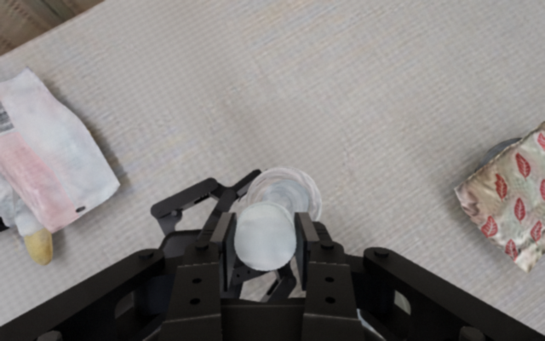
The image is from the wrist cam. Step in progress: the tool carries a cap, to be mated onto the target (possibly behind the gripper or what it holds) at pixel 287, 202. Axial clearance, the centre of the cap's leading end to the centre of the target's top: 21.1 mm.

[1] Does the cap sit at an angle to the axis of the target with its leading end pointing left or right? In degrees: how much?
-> right, 1°
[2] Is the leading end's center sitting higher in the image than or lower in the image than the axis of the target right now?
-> lower
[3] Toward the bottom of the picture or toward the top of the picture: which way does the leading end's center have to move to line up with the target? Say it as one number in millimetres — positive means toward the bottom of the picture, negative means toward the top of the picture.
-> -14.0
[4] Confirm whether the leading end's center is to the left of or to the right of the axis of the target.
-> left
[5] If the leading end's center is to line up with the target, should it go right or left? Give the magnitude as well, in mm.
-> right, 13.4 mm
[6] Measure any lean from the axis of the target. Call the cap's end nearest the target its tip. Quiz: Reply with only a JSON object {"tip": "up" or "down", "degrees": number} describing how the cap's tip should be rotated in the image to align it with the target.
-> {"tip": "down", "degrees": 25}
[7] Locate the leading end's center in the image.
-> (265, 228)
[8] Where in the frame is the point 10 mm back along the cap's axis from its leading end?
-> (265, 238)
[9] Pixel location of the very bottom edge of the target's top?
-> (287, 224)
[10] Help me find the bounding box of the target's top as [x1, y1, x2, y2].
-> [267, 182, 308, 223]
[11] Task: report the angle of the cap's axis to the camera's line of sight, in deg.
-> 28°
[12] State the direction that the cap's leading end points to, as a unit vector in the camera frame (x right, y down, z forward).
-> [0.00, -0.29, 0.96]
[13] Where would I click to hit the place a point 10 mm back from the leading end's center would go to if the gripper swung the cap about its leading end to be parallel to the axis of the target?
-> (265, 229)
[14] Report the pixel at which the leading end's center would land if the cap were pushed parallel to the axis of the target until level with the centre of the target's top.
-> (265, 226)
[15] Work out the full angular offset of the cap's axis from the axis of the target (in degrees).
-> 25°
